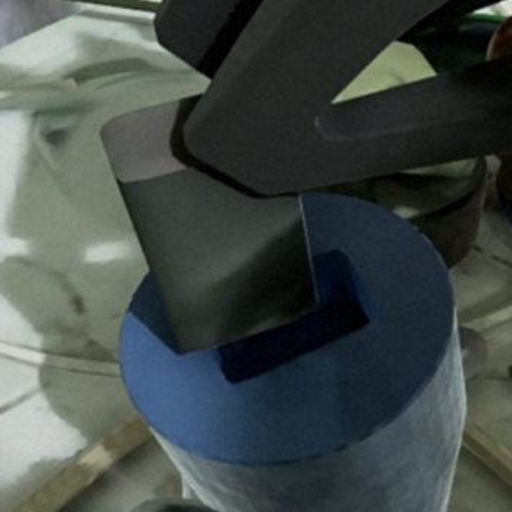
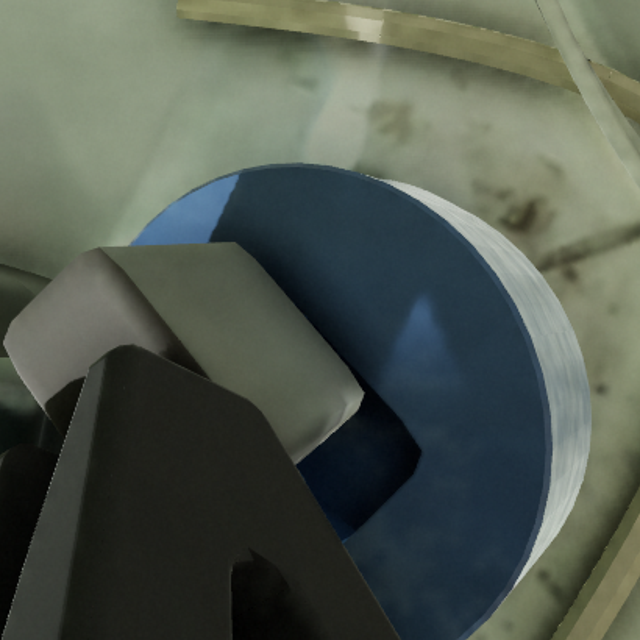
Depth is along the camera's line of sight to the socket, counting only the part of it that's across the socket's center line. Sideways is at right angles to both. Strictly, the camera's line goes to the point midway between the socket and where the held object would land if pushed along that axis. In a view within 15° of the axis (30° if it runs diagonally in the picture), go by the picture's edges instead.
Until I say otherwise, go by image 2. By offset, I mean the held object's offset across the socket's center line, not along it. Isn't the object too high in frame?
Yes

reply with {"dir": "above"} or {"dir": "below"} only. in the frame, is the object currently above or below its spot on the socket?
{"dir": "above"}

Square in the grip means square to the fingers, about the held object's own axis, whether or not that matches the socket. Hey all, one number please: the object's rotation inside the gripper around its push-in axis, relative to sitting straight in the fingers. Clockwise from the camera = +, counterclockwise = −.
-10°

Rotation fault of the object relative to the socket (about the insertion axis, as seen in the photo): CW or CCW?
CW

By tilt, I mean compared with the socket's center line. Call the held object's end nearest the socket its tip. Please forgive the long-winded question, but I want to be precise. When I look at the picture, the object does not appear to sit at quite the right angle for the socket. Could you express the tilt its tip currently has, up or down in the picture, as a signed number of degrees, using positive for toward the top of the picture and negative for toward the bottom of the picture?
+4°

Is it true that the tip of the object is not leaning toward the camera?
Yes

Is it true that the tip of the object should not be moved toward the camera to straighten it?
No

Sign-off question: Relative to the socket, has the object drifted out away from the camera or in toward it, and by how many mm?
Out away from the camera, 0.7 mm
